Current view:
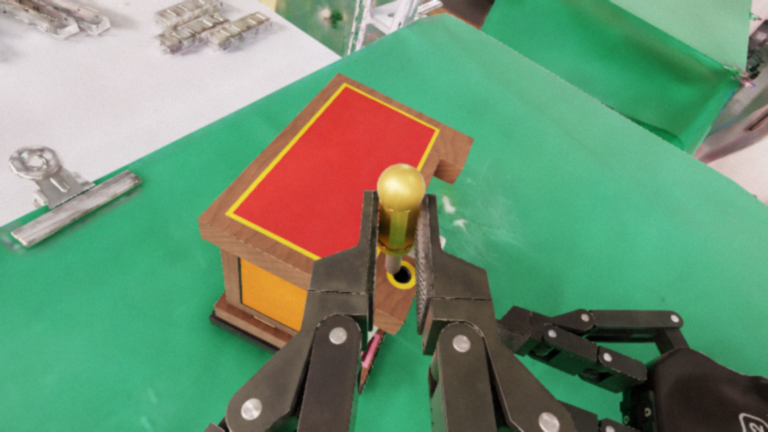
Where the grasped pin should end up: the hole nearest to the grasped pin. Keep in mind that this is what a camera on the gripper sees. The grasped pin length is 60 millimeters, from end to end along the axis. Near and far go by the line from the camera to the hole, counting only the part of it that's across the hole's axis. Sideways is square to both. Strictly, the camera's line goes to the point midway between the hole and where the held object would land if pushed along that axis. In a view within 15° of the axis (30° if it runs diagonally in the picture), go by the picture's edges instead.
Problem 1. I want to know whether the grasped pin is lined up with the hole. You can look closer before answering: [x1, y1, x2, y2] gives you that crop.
[340, 210, 440, 310]
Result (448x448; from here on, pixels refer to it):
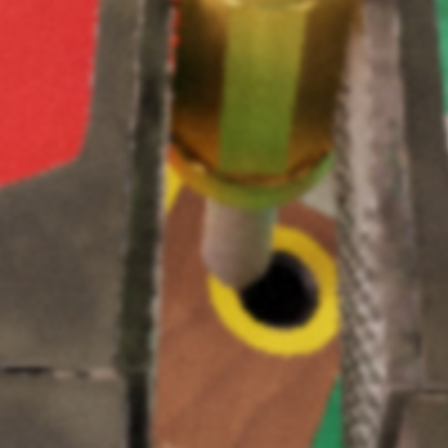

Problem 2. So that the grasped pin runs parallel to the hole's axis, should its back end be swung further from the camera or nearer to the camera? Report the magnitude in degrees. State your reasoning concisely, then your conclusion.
Leading end at [235, 269]
30 mm back along its center line: [253, 91]
If it were straight, that would be at [345, 86]
The difference has a component of 46.1 px nearer to the camera
At about 10.23 px/mm, that's 46.1 / 10.23 = 4.5 mm
Its back end leans asin(4.5 / 30) = 9° that way, so its leading end points further from the camera
=> further, 9 degrees
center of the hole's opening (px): [277, 288]
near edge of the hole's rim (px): [259, 317]
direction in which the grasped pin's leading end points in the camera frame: [-0.03, 0.56, 0.83]
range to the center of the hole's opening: 15.8 cm

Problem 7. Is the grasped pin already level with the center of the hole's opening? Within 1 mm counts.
yes
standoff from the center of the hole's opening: 1.0 mm
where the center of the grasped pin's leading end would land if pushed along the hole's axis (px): [232, 274]
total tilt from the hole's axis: 14 degrees
